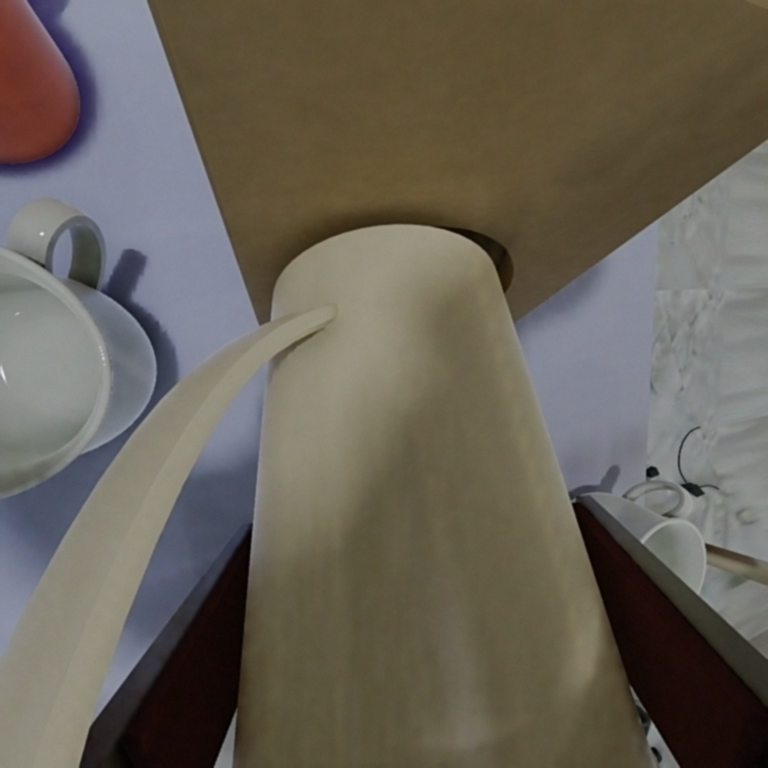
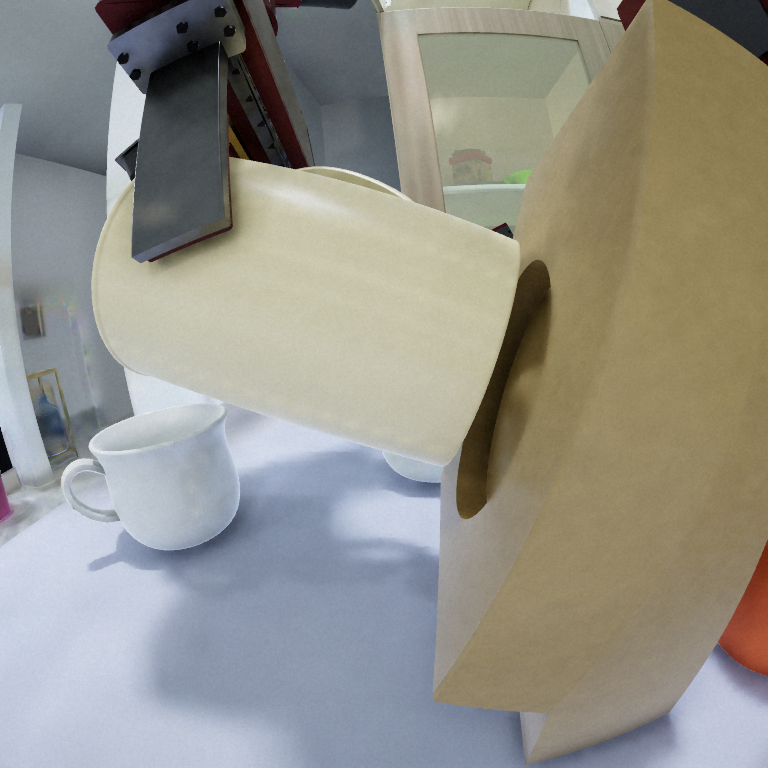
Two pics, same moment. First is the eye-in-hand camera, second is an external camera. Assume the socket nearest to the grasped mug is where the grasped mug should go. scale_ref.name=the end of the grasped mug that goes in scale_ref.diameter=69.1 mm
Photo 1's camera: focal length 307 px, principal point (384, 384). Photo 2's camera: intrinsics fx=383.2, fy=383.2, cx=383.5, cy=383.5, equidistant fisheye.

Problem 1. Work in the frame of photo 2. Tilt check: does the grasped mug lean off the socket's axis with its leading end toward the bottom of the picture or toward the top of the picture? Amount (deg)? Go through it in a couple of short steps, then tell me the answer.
Leading end at (479, 353)
50 mm back along its center line: (319, 302)
If it were straight, that would be at (317, 308)
The difference has a component of 6.3 px toward the top of the picture
At about 3.3 px/mm, that's 6.3 / 3.3 = 1.9 mm
Its back end leans asin(1.9 / 50) = 2° that way, so its leading end points toward the bottom of the picture
Answer: 2° down
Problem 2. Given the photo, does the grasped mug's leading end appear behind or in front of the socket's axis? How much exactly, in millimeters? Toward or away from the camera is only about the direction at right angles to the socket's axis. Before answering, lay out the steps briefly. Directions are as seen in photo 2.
Photo 2: leading end at (479, 353), socket at (497, 387)
Photo 1: leading end at (385, 306), socket at (407, 301)
Let g be the gap along the axis, d the offset away from photo 2's camera, and s the offset downward in photo 2
s ≈ -7.6 mm
In photo 2 it looks 7.6 mm out along the axis: 0.98 g + 0.2 d + 0.01 s = 7.6
In photo 1 it looks -7.1 mm across the axis (right is positive): -0.97 d - 0.26 s = -7.1
Solving: g = 5.9 mm, d = 9.4 mm
Answer: 9.4 mm behind
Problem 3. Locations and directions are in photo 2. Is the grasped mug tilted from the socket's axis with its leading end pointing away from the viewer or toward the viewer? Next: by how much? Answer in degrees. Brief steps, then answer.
Leading end at (479, 353)
50 mm back along its center line: (319, 302)
If it were straight, that would be at (317, 308)
The difference has a component of 0.9 px away from the viewer
At about 0.99 px/mm, that's 0.9 / 0.99 = 0.9 mm
Its back end leans asin(0.9 / 50) = 1° that way, so its leading end points toward the viewer
Answer: 1° toward
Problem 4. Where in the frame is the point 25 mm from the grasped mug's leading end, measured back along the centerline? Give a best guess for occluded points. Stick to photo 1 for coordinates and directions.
(393, 381)
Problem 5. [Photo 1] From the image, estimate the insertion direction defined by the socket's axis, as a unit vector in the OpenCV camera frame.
[-0.11, -0.96, 0.25]
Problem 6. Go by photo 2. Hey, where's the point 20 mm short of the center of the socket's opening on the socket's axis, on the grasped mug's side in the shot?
(425, 366)
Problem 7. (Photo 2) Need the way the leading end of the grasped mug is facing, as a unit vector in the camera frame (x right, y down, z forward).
[0.94, 0.32, -0.10]
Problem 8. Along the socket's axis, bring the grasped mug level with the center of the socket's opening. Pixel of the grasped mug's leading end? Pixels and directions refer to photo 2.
(498, 359)
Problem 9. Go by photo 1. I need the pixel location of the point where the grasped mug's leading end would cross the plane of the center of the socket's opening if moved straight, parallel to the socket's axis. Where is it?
(383, 290)
